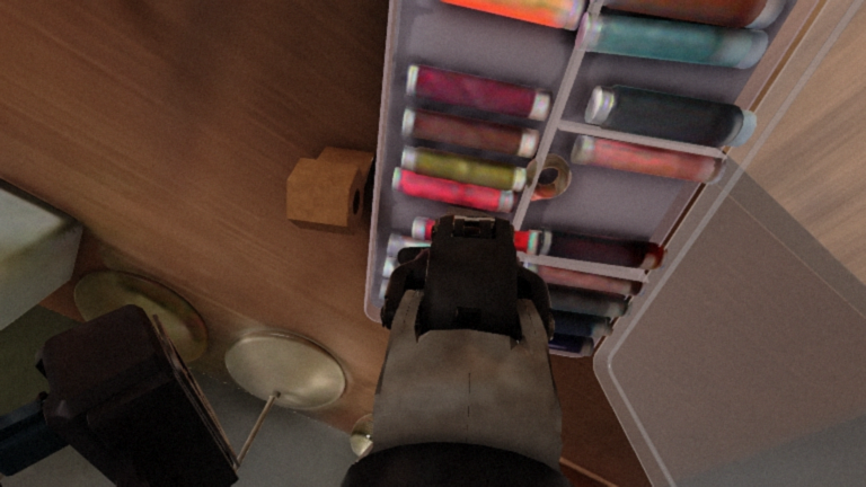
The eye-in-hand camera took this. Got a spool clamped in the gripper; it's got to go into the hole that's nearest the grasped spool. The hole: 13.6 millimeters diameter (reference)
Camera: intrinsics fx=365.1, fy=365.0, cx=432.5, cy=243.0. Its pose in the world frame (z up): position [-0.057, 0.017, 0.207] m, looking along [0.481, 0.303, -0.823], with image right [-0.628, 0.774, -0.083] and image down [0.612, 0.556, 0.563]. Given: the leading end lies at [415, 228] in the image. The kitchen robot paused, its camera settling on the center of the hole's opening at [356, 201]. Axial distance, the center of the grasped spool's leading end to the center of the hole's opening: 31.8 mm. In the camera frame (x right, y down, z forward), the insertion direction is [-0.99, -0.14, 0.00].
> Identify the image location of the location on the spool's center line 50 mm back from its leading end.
[513, 240]

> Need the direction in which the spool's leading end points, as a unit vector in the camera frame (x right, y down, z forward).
[-0.97, -0.13, 0.20]

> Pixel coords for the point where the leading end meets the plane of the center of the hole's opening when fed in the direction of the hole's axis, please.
[354, 219]

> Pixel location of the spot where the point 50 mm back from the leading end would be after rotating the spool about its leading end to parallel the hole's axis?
[511, 241]

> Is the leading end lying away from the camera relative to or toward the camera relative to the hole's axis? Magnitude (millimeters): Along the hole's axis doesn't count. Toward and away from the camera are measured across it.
Can't tell exactly from this view: probably between 6.0 mm toward and 6.0 mm away. I'd look again from closer, or from another side.

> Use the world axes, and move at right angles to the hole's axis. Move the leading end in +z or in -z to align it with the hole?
-z

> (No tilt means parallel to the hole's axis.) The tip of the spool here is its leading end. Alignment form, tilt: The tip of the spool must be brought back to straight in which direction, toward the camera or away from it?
The tip must be brought back 11° toward the camera.

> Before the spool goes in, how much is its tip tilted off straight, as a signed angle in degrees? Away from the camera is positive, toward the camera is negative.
+11°

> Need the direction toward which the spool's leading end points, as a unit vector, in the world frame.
[0.63, -0.76, -0.16]

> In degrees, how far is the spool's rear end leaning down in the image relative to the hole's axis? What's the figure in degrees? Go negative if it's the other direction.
-1

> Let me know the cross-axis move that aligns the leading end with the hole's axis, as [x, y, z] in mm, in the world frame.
[-6.7, -4.3, -4.8]

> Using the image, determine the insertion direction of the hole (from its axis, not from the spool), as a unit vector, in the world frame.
[0.54, -0.84, 0.00]
